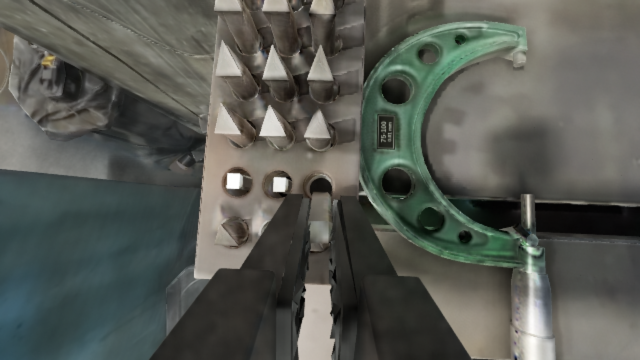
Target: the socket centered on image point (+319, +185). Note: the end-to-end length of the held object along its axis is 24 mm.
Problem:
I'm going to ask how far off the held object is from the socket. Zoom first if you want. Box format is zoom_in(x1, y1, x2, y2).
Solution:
zoom_in(270, 150, 390, 270)
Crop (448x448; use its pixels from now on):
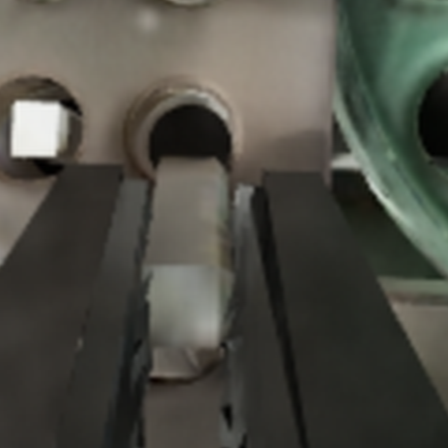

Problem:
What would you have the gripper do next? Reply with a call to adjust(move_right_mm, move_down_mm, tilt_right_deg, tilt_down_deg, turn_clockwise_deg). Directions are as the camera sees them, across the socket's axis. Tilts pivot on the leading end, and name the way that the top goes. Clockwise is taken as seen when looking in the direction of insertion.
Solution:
adjust(-1.4, -5.9, 0, -20, 0)
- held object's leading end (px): (192, 187)
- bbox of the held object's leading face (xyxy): [160, 155, 226, 218]
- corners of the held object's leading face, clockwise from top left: (160, 155), (226, 156), (225, 218), (160, 217)
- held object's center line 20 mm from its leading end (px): (188, 284)
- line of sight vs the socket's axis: 4°
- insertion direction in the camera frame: [0.03, 0.09, 1.00]
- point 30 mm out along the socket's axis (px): (171, 109)
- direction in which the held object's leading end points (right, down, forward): [0.02, -0.26, 0.97]

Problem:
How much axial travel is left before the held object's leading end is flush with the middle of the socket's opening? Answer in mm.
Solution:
Hard to tell from nearly end-on: roughly 10 to 21 mm. A look from the side would settle it.
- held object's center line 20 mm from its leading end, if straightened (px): (187, 186)
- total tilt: 20°
